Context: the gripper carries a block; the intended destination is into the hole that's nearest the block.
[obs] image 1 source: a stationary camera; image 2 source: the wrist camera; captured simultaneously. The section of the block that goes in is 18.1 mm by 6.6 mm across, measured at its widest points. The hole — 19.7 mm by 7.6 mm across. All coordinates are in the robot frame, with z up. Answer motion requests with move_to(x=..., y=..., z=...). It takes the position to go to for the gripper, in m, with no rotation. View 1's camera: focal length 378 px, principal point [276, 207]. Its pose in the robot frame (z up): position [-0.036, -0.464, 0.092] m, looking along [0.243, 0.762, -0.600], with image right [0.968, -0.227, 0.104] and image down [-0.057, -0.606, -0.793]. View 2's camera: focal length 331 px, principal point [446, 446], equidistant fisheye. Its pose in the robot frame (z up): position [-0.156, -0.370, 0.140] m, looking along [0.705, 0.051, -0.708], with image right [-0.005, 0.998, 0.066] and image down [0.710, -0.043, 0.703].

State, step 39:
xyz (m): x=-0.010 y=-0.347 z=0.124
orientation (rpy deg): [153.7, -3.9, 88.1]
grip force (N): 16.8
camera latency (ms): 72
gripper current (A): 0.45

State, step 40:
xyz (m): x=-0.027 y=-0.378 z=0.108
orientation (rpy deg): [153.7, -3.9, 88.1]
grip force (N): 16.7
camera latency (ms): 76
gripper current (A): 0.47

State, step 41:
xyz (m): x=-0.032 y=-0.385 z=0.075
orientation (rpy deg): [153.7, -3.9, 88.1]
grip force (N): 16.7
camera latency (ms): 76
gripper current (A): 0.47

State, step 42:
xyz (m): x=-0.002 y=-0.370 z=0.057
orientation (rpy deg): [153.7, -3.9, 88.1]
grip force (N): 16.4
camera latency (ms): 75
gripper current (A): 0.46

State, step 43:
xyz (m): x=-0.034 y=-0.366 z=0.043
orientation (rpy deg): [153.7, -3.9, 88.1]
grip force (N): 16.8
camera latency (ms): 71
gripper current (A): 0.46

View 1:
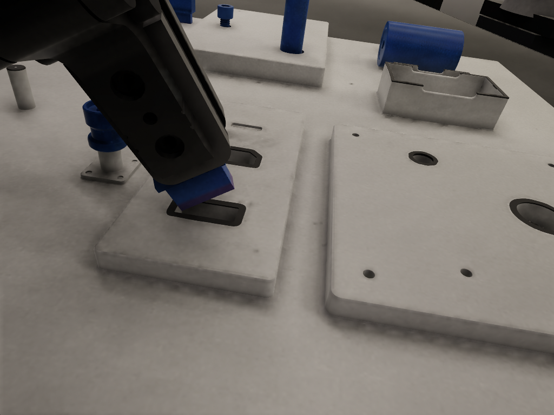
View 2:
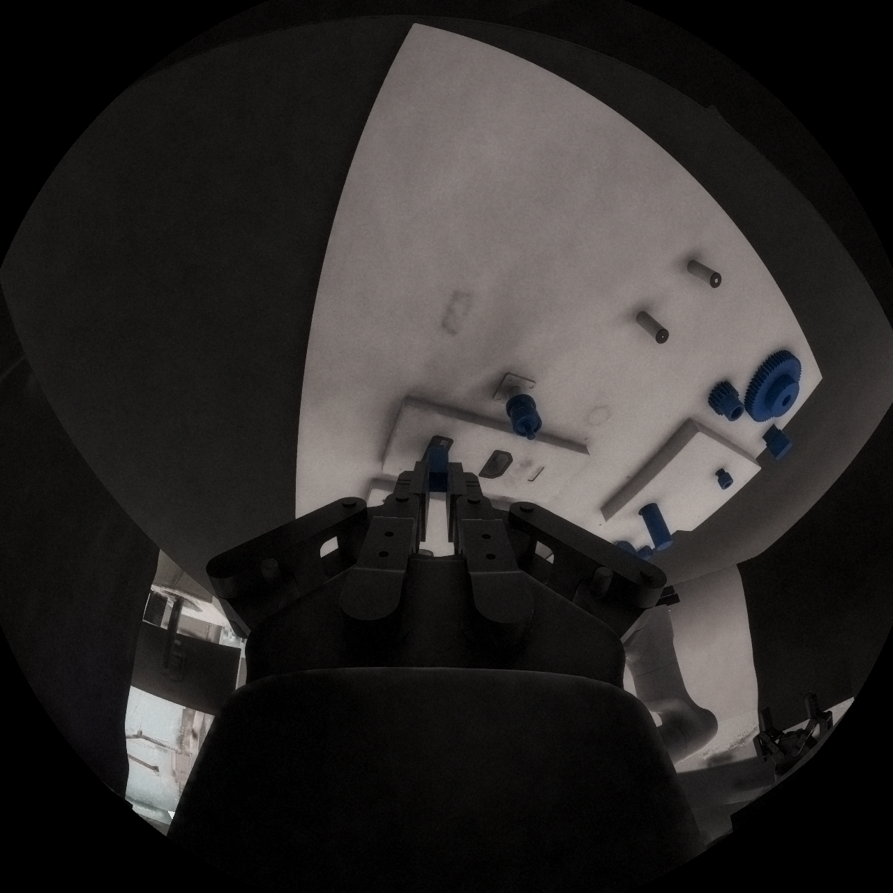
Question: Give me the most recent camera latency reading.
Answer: 71 ms

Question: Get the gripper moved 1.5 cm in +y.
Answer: move_to(x=-0.034, y=-0.351, z=0.043)

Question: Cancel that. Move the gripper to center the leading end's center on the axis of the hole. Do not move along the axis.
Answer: move_to(x=-0.034, y=-0.366, z=0.043)

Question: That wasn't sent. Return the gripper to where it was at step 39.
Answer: move_to(x=-0.010, y=-0.347, z=0.124)
